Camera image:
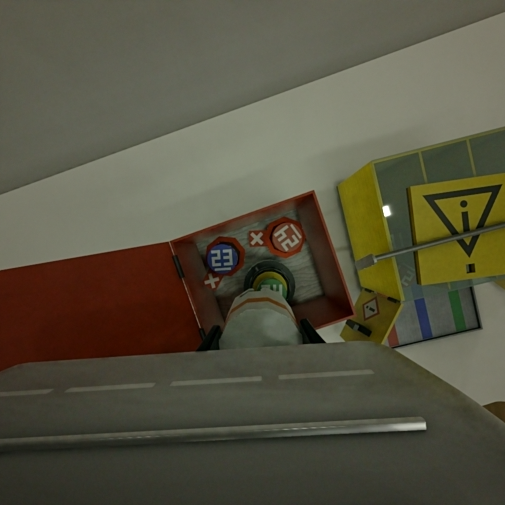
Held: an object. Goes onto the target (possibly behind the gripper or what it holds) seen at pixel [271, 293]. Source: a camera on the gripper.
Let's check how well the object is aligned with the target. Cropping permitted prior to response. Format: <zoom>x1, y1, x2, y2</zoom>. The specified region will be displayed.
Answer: <zoom>200, 260, 330, 390</zoom>
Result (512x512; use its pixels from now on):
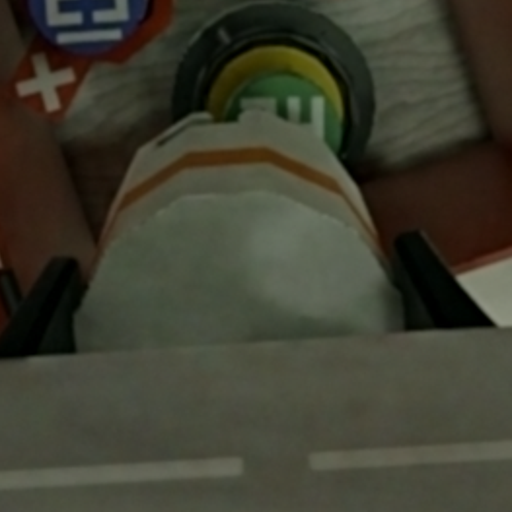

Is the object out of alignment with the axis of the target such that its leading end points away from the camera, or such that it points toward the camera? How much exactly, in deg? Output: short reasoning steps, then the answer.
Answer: Leading end at (236,228)
30 mm back along its center line: (238,295)
If it were straight, that would be at (240,282)
The difference has a component of 13.0 px away from the camera
At about 4.63 px/mm, that's 13.0 / 4.63 = 2.8 mm
Its rear end leans asin(2.8 / 30) = 5° that way, so its leading end points toward the camera
Answer: toward, 5°

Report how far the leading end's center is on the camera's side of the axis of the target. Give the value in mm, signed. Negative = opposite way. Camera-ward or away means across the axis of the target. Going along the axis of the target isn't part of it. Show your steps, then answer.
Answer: Leading end at (236,228), target at (282,133)
Gap along the axis ≈ 19.0 mm
Pushed straight on, it lands at (234,202)
Its miss has a component of 59.3 px away from the camera
Scale that way ≈ 3.55 px/mm
Offset = 59.3 / 3.55 = 16.7 mm
Answer: -16.7

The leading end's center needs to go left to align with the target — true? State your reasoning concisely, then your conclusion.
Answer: Leading end at (236,228), target at (282,133)
Gap along the axis ≈ 19.0 mm
Pushed straight on, it lands at (234,202)
Its miss has a component of 59.5 px left
Scale that way ≈ 3.59 px/mm
Offset = 59.5 / 3.59 = 16.6 mm
Answer: no
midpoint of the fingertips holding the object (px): (237,294)
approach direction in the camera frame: [0.01, -0.03, 1.00]
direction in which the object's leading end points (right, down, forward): [0.03, -0.13, 0.99]
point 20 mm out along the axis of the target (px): (289,153)
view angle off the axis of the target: 15°
